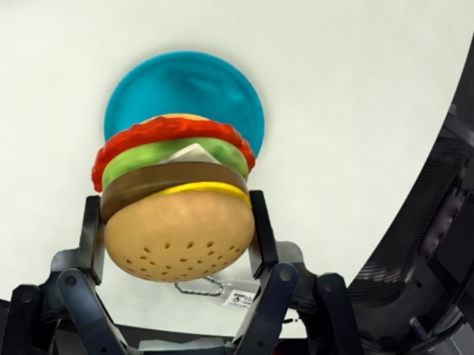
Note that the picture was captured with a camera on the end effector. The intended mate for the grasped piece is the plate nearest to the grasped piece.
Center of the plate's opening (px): x=184, y=132
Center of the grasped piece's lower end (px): x=171, y=153
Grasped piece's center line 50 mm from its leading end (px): x=184, y=242
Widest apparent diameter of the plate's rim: 153 px
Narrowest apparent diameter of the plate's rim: 142 px
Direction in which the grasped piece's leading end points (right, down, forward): [-0.12, -0.87, 0.48]
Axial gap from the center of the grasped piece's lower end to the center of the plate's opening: 29.7 mm
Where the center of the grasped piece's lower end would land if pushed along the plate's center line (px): x=169, y=135
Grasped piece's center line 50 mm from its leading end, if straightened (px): x=176, y=202
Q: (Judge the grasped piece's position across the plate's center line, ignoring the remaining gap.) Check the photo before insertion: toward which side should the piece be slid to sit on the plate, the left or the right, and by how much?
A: The right, 9.6 mm
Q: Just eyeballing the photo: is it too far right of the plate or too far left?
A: It's too far left.
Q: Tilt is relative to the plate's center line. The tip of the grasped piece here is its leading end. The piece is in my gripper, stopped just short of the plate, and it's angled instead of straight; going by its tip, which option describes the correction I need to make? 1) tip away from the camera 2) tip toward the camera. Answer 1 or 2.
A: 1
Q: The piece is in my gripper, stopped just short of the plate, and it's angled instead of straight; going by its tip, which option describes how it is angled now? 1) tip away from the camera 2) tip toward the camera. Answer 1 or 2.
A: 2
